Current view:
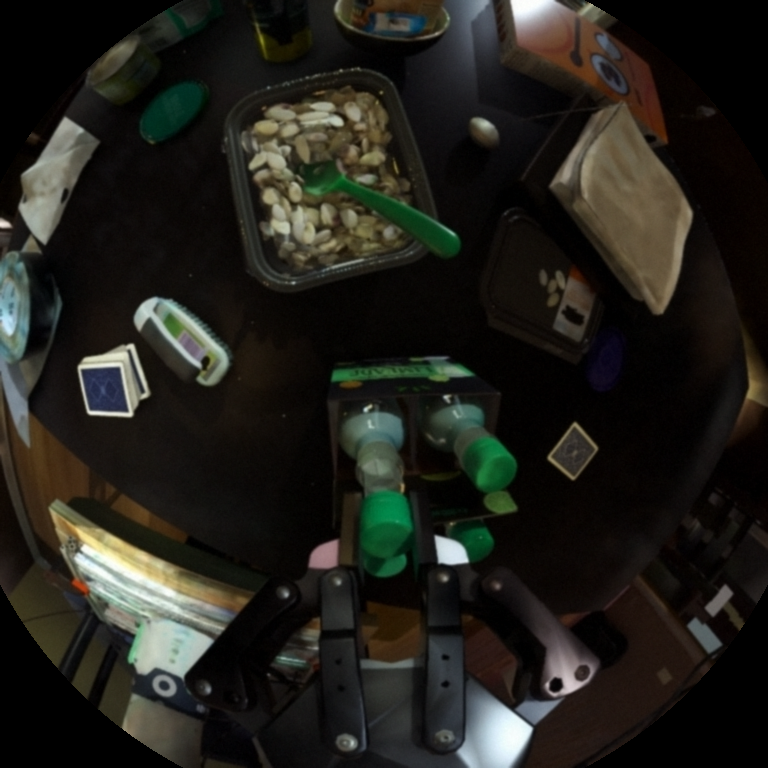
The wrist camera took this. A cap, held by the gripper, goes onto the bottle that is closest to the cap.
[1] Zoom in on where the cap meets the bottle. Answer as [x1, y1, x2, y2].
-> [330, 460, 450, 580]
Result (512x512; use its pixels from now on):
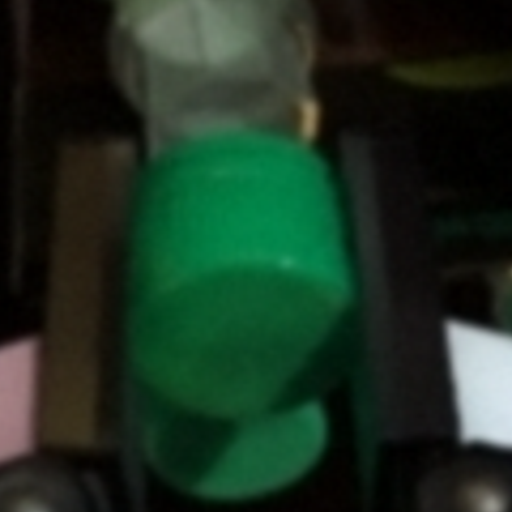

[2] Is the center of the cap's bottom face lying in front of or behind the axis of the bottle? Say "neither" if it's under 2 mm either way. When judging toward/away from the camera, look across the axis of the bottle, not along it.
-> Behind

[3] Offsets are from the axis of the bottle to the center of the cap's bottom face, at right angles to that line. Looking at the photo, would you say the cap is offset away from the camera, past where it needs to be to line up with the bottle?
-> Yes

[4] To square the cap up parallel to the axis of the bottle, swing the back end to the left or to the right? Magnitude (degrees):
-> Right, 5°

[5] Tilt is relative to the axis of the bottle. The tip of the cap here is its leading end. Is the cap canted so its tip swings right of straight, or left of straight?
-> Right

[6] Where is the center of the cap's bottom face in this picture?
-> (235, 216)

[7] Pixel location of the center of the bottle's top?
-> (232, 137)

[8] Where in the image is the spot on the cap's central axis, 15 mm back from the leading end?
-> (241, 313)

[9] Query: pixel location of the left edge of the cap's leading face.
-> (124, 230)

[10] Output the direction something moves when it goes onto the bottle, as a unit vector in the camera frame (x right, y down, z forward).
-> [-0.12, -0.29, 0.95]

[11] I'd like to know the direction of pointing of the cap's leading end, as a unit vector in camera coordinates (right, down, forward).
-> [-0.04, -0.30, 0.95]

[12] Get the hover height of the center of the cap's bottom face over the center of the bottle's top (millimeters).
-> 10.4 mm

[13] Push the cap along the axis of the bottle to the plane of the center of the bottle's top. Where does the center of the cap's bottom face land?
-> (224, 158)

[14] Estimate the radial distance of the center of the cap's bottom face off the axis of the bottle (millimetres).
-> 3.2 mm

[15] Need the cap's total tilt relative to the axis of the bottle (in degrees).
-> 5°
